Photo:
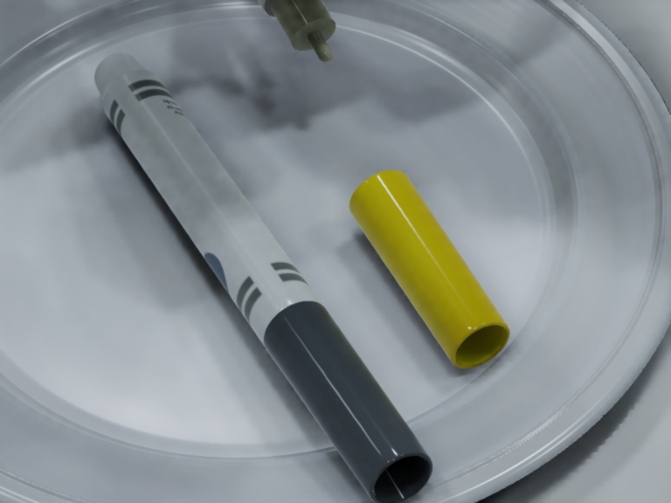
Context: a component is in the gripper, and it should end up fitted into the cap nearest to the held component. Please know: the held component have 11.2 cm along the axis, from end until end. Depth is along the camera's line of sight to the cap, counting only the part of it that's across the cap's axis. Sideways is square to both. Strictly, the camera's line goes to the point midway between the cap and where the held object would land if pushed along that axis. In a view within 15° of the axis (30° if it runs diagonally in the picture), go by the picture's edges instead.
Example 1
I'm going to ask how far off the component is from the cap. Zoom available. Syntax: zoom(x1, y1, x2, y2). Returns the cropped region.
zoom(170, 0, 540, 370)
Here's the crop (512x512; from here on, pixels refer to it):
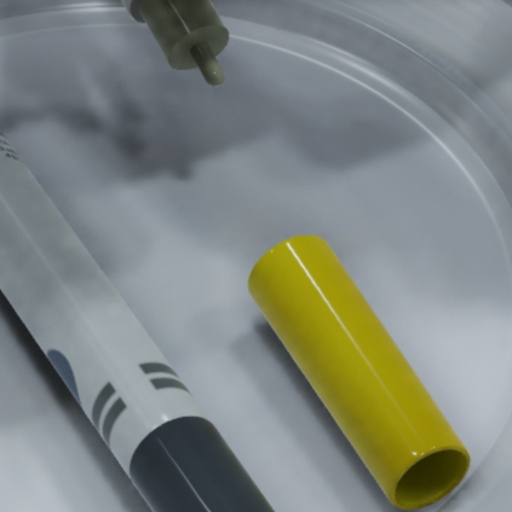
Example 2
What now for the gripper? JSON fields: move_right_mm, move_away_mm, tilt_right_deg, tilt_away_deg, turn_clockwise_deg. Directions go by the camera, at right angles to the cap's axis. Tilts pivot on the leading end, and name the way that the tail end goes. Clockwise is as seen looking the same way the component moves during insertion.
{"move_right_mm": -7.4, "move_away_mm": 2.8, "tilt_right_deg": -4, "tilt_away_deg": 8, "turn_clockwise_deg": 0}
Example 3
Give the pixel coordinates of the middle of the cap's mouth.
[288, 269]
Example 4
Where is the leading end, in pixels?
[219, 84]
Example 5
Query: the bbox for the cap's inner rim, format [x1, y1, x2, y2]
[249, 235, 328, 302]
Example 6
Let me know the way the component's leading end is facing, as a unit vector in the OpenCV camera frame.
[0.43, 0.79, -0.45]
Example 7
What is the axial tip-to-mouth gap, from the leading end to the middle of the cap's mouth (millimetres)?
35
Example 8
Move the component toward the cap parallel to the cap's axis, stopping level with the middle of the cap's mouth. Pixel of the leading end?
[322, 233]
